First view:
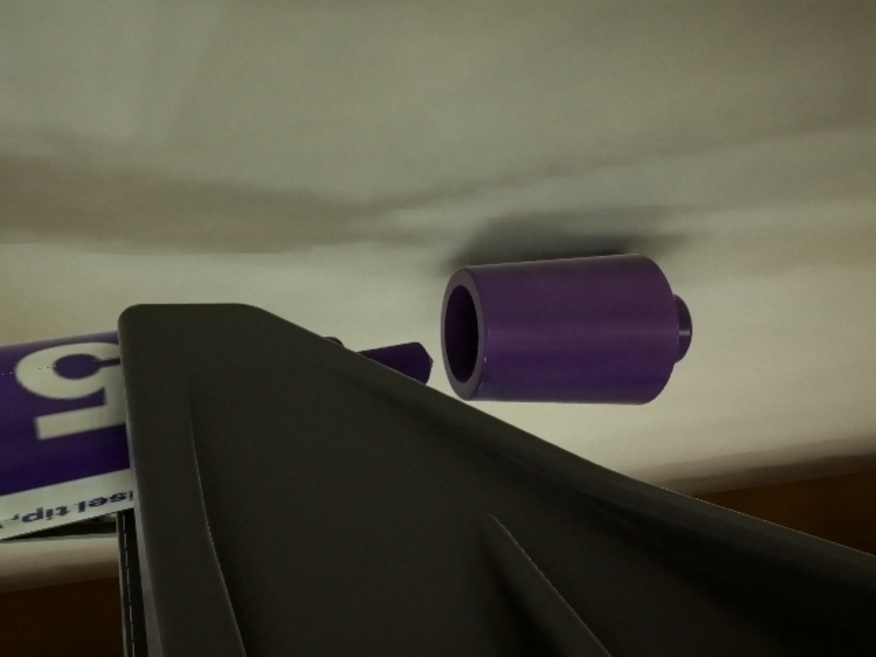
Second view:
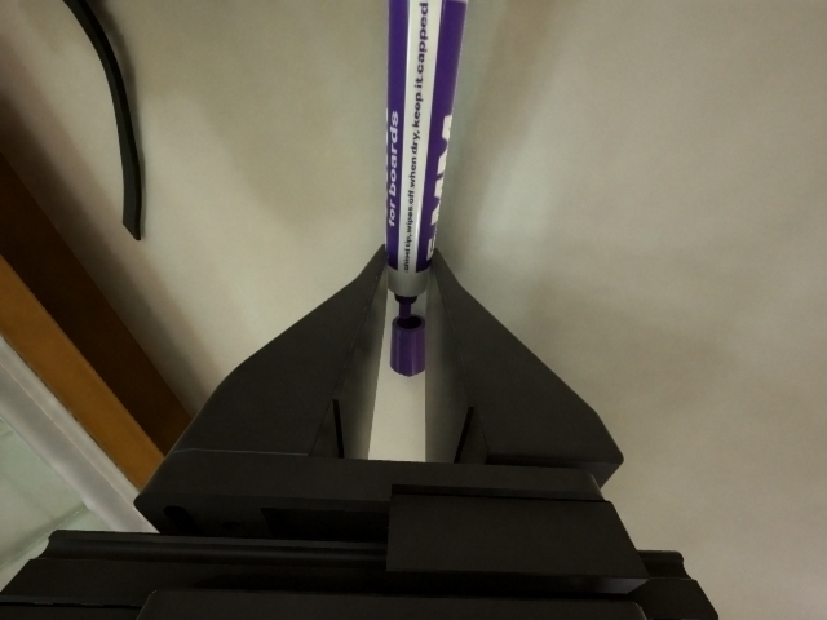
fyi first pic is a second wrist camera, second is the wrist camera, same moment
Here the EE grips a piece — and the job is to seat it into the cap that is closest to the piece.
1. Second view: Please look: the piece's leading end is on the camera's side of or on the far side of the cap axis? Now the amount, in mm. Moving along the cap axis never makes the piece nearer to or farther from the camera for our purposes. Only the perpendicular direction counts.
camera's side, 2.1 mm
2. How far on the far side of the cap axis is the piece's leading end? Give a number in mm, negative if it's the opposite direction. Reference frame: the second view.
-2.1
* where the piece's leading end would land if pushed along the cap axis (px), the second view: [404, 324]
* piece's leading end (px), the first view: [433, 360]
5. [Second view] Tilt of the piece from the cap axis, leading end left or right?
left
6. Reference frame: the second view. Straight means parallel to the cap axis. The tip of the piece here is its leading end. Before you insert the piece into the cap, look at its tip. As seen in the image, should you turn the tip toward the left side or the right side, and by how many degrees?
The right side, 3 degrees
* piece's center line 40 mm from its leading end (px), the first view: [51, 431]
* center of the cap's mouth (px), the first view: [460, 334]
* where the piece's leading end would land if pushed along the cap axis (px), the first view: [462, 359]
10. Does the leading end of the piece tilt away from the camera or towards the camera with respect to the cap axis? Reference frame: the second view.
away
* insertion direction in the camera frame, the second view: [-0.01, 0.87, 0.50]
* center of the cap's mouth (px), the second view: [409, 322]
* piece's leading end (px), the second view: [404, 318]
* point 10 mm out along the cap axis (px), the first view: [375, 336]
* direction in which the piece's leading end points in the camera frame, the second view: [-0.07, 0.72, 0.69]
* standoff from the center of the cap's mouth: 3.4 mm
